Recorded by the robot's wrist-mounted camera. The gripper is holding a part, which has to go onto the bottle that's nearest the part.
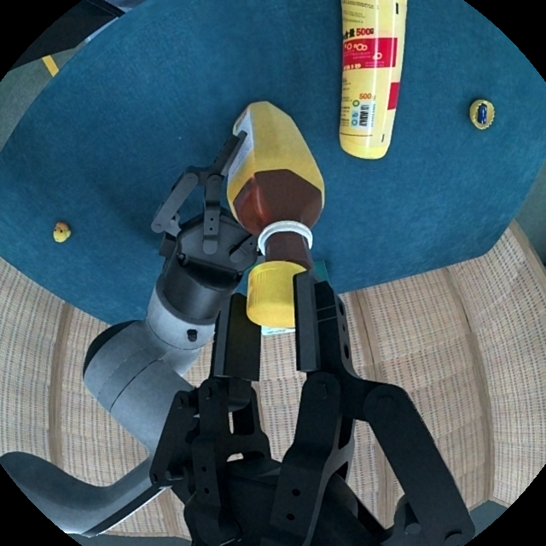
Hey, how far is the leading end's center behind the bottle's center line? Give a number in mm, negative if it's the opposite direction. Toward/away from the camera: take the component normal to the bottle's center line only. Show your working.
Leading end at [280, 278], bottle at [290, 271]
Gap along the axis ≈ 6.9 mm
Pushed straight on, it lands at [278, 266]
Its miss has a component of 6.7 px toward the viewer
Scale that way ≈ 1.09 px/mm
Offset = 6.7 / 1.09 = 6.1 mm
Answer: -6.1

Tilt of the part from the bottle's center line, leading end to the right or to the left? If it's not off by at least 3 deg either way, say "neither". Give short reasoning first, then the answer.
Leading end at [280, 278]
10 mm back along its center line: [280, 297]
If it were straight, that would be at [282, 297]
The difference has a component of 2.2 px to the left
At about 2.23 px/mm, that's 2.2 / 2.23 = 1.0 mm
Its tail end leans asin(1.0 / 10) = 6° that way, so its leading end points to the right
Answer: Right
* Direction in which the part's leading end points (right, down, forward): [0.01, -0.83, 0.56]
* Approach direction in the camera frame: [-0.10, -0.84, 0.54]
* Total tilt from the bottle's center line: 6 deg
